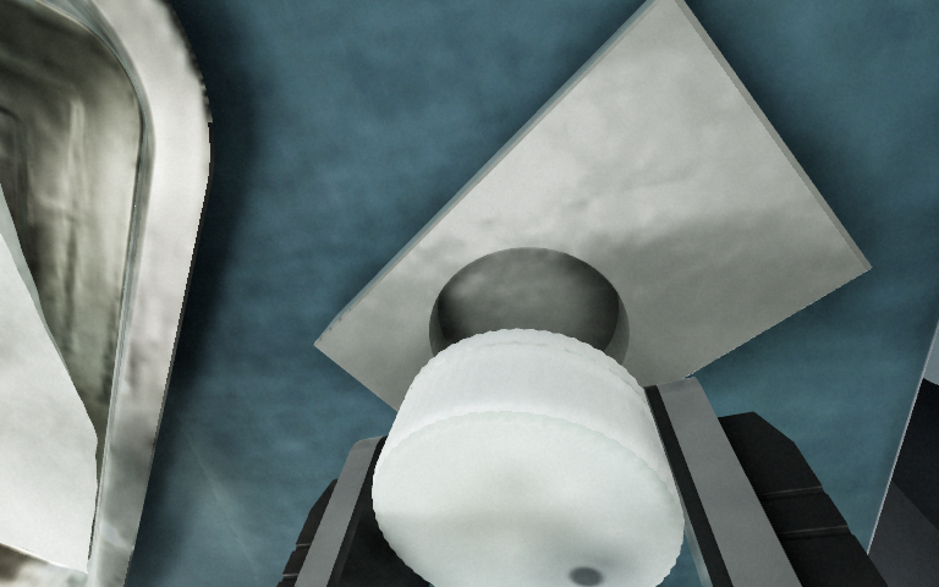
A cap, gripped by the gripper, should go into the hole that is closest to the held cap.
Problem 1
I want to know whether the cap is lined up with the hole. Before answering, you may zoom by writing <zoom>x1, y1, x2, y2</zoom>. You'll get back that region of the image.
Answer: <zoom>240, 37, 790, 587</zoom>
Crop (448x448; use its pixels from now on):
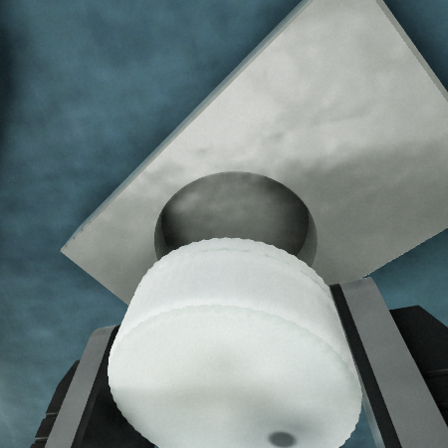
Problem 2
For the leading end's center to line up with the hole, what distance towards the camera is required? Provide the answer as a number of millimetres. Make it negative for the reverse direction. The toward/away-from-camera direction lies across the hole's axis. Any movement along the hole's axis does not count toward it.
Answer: 3
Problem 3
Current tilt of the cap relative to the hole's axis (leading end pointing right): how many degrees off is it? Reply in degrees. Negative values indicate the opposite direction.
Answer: 3.0
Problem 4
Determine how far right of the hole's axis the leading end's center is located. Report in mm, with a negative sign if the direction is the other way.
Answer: 0
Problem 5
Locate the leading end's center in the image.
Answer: (232, 322)
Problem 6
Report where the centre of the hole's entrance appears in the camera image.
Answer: (233, 247)
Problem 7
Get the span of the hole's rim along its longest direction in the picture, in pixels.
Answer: 163
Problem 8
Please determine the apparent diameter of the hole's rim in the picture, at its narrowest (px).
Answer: 137
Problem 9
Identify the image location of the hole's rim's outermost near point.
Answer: (232, 171)
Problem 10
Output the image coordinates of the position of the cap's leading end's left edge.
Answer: (135, 315)
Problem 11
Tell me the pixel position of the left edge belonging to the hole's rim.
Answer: (154, 246)
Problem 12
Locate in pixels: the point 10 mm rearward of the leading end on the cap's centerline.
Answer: (229, 363)
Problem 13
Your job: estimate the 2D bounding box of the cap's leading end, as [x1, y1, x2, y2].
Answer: [135, 235, 339, 390]
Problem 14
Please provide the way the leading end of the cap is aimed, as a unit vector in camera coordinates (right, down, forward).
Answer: [0.16, -0.44, 0.88]
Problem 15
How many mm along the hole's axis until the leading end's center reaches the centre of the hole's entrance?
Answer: 23 mm
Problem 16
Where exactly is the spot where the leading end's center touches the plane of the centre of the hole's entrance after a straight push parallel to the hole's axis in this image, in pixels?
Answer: (231, 257)
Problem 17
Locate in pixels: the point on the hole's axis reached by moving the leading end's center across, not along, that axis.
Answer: (234, 310)
